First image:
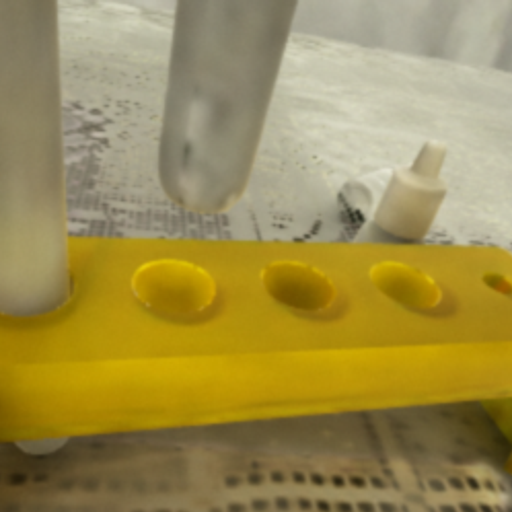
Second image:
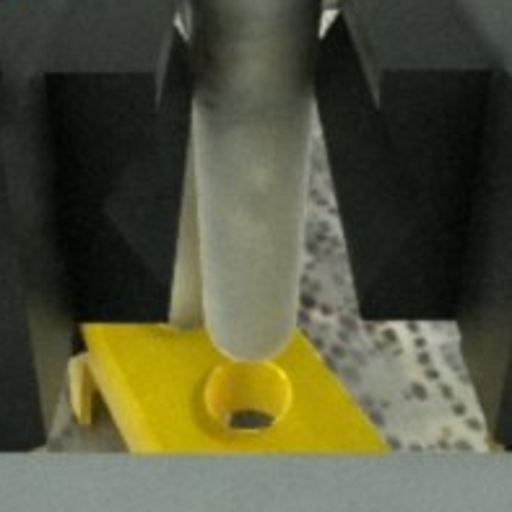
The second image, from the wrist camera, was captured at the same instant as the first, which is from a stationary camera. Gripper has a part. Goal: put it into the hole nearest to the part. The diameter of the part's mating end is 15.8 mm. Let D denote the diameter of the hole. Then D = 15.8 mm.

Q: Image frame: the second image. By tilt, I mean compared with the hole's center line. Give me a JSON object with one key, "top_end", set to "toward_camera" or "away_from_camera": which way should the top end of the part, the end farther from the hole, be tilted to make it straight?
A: {"top_end": "away_from_camera"}
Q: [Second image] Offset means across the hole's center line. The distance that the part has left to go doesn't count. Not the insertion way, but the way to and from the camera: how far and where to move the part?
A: 2.1 mm farther from the camera
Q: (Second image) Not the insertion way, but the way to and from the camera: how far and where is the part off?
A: 2.1 mm too close to the camera
